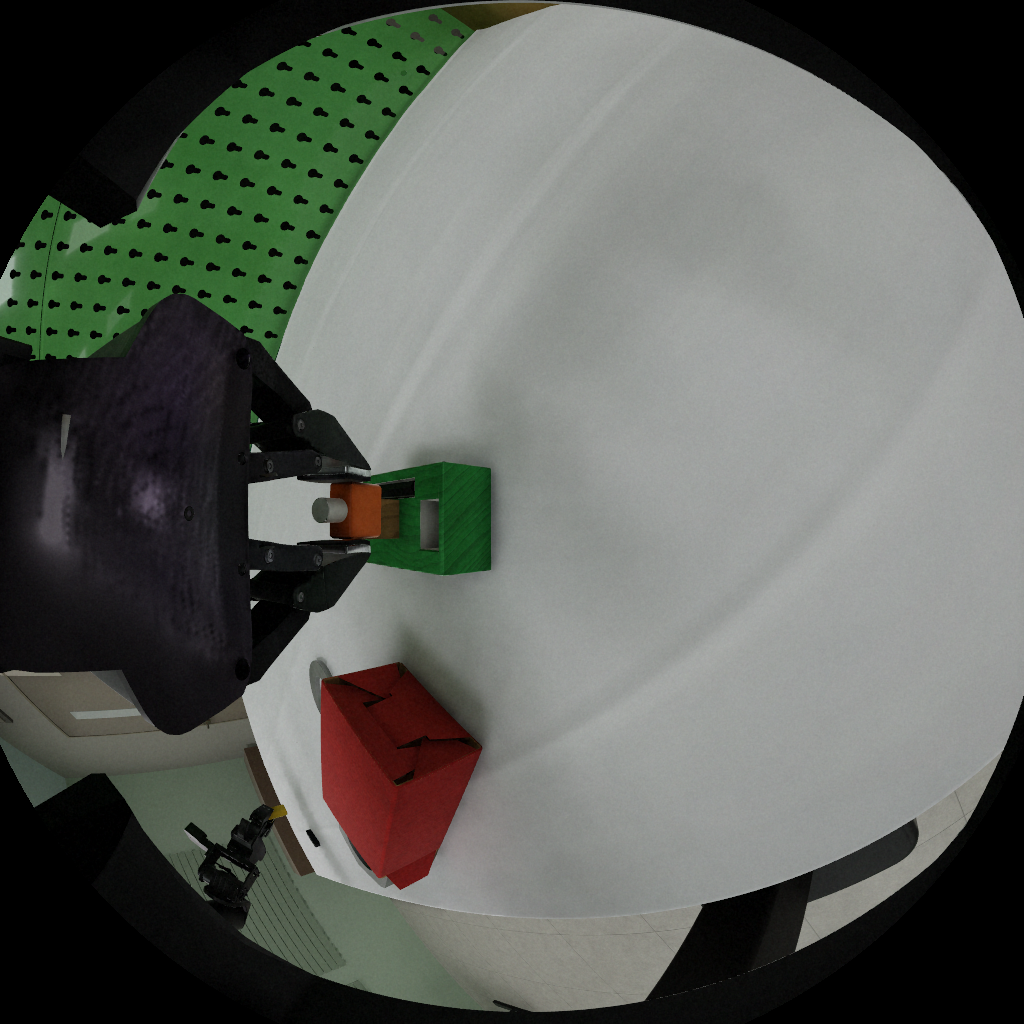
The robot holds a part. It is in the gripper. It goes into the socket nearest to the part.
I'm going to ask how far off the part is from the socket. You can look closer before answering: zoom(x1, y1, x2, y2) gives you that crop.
zoom(230, 400, 450, 620)
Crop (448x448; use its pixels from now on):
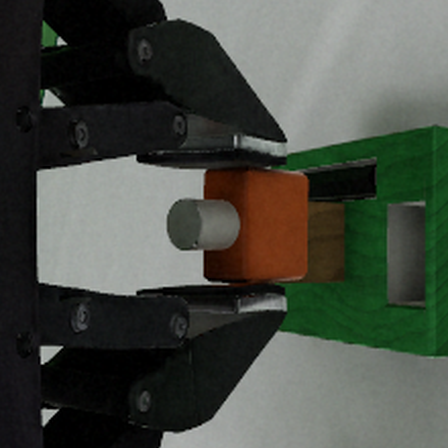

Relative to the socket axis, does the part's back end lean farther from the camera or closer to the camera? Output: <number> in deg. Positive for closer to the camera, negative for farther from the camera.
27

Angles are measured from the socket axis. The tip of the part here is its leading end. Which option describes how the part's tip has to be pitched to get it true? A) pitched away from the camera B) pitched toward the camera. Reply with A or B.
B

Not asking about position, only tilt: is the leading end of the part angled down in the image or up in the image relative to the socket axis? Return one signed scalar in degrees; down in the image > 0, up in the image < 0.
-1

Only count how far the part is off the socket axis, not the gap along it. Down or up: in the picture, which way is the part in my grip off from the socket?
up

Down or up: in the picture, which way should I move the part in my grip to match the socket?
down

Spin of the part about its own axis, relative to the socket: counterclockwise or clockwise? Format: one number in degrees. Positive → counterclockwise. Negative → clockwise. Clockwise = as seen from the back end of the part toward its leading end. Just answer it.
-2

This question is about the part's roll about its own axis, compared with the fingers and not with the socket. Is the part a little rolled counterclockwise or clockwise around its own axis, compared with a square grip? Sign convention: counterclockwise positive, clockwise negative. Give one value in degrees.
-1
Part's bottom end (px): (287, 225)
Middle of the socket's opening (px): (403, 253)
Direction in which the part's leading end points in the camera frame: [0.24, 0.00, 0.97]
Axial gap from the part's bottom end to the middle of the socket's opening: 32 mm
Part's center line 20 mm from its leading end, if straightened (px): (208, 223)
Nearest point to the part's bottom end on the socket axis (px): (291, 253)
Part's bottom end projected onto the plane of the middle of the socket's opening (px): (398, 228)
